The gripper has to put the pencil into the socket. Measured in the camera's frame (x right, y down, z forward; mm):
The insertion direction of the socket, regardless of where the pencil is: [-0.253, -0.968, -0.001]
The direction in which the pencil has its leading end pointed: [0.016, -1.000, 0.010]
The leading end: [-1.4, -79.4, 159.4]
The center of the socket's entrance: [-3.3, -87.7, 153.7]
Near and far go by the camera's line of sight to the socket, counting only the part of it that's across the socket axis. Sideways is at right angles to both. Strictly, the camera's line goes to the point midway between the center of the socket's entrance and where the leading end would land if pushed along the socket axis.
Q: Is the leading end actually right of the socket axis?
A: No

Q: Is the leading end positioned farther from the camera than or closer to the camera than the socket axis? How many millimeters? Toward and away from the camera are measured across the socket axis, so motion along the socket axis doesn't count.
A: Farther, 6 mm

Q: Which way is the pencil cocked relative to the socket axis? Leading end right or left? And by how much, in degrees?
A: Right, 15°

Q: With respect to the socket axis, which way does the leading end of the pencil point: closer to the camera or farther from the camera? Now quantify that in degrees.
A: Farther, 3°
